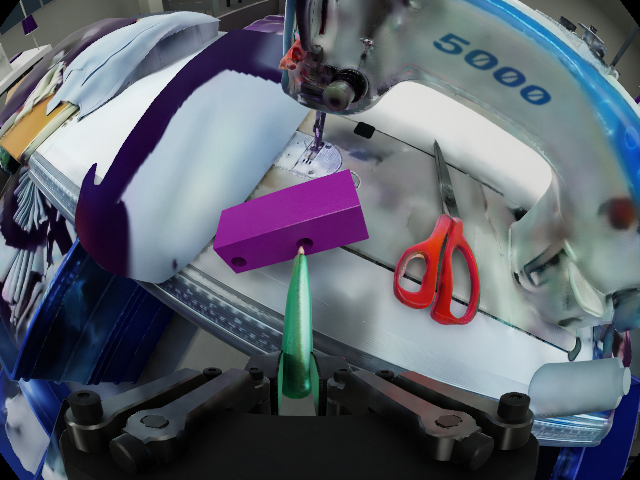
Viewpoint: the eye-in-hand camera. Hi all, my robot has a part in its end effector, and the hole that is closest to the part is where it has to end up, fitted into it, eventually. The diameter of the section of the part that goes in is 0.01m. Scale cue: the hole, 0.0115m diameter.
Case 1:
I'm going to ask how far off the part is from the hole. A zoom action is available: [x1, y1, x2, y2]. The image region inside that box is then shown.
[270, 210, 370, 310]
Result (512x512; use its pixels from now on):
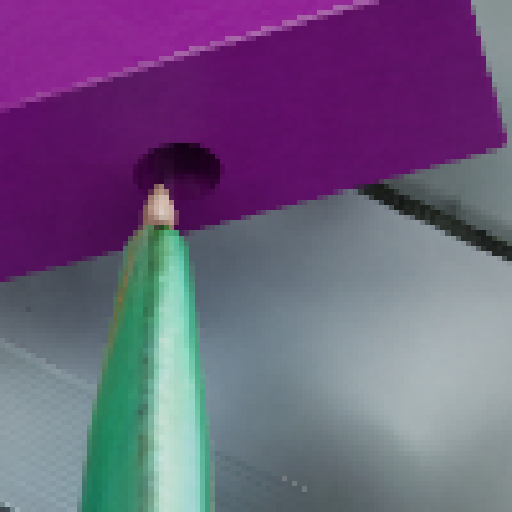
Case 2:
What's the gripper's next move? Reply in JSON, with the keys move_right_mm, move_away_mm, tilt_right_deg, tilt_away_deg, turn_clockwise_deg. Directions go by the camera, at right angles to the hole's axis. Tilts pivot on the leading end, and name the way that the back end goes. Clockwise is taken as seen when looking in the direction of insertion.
{"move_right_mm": 2.5, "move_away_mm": 0.1, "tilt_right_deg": 5, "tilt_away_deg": -7, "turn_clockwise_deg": 0}
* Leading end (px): [160, 186]
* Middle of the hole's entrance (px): [178, 173]
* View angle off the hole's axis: 49°
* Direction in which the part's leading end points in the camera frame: [0.00, -0.82, 0.57]
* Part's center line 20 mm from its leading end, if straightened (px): [167, 313]
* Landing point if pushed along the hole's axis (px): [159, 174]
